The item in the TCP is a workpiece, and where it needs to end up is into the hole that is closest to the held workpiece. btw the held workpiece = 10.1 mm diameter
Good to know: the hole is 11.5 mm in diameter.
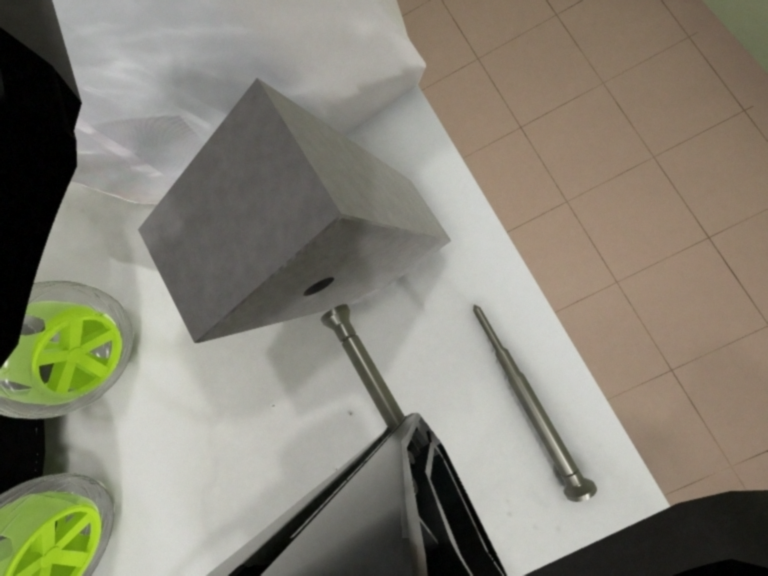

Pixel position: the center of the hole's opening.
(318, 286)
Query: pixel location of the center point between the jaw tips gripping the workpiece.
(407, 441)
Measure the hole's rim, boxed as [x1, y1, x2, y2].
[303, 277, 334, 296]
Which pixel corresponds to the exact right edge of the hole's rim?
(334, 278)
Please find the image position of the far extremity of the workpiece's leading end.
(335, 315)
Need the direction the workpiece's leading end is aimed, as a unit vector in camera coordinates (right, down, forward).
[-0.52, -0.81, 0.28]
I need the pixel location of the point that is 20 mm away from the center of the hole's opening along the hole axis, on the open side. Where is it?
(349, 338)
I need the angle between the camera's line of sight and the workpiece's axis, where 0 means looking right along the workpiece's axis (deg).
73°
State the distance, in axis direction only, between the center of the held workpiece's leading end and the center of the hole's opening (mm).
9.7 mm
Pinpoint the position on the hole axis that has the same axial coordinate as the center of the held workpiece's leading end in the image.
(333, 311)
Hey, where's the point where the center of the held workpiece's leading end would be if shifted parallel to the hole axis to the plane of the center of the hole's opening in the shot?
(319, 286)
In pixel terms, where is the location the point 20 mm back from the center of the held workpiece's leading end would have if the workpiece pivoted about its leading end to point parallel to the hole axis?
(364, 364)
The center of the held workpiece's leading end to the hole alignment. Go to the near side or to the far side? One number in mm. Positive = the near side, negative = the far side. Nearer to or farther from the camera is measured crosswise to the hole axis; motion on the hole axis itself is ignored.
0.1
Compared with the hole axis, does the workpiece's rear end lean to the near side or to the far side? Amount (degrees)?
Near side, 8°
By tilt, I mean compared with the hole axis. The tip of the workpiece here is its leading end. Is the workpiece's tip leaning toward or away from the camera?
It's leaning away from the camera.
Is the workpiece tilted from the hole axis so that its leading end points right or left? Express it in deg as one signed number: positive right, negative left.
0
